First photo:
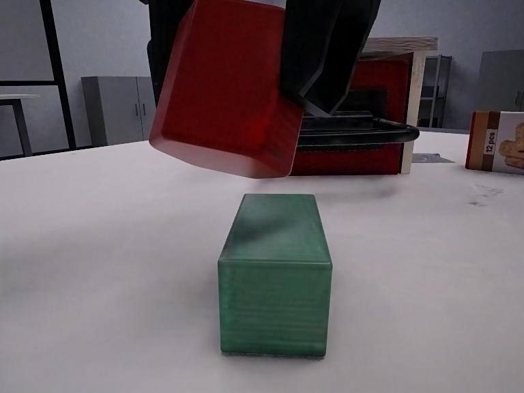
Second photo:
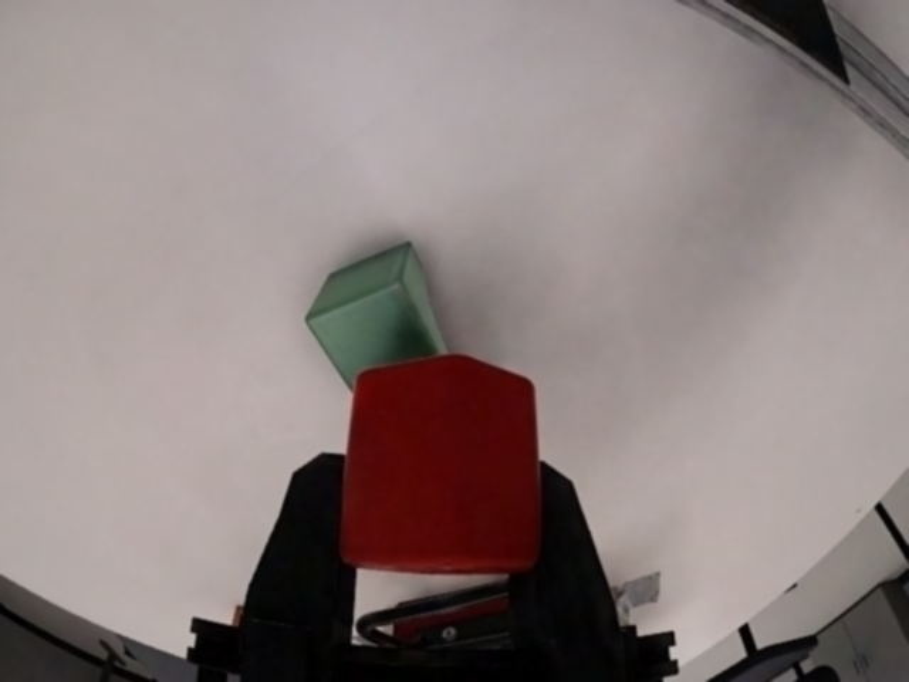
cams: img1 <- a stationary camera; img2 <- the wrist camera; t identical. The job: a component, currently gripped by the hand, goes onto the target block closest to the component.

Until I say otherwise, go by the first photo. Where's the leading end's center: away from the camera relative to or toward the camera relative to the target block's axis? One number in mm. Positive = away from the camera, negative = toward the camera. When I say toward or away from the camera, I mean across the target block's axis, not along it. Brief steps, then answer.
The first photo: leading end at (218, 162), target block at (277, 219)
The second photo: leading end at (443, 393), target block at (398, 385)
Let g be the gap along the axis, d the offset away from the first photo's camera, and s the offset to the right in the first photo
s ≈ -18.2 mm
In the first photo it looks 17.0 mm out along the axis: 0.93 g + 0.37 d + 0.03 s = 17.0
In the second photo it looks 10.8 mm across the axis (right is positive): 0.63 d - 0.77 s = 10.8
Solving: g = 20.9 mm, d = -5.1 mm
Final answer: -5.1
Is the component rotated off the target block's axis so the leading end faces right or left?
left
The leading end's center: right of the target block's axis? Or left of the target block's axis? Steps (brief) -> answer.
Leading end at (218, 162), target block at (277, 219)
Gap along the axis ≈ 21.0 mm
Pushed straight on, it lands at (222, 226)
Its miss has a component of 55.3 px left
Scale that way ≈ 3.04 px/mm
Offset = 55.3 / 3.04 = 18.2 mm
Final answer: left
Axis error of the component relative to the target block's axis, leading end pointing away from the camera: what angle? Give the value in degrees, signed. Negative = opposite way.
-24
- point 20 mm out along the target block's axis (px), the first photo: (277, 160)
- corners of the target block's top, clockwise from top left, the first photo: (242, 192), (314, 193), (334, 263), (216, 261)
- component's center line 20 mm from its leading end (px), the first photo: (233, 100)
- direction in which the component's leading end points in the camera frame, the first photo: [-0.21, 0.97, -0.11]
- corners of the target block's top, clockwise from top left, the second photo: (301, 320), (399, 279), (483, 438), (399, 463)
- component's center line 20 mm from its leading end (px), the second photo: (441, 476)
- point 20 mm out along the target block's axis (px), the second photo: (392, 432)
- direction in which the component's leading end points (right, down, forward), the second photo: [0.02, -0.86, 0.51]
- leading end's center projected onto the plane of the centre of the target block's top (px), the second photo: (444, 346)
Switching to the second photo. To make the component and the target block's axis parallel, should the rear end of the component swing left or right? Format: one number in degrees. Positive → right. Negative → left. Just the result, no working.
-1
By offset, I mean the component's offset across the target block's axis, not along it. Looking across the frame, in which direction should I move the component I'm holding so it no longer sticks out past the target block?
To the left.
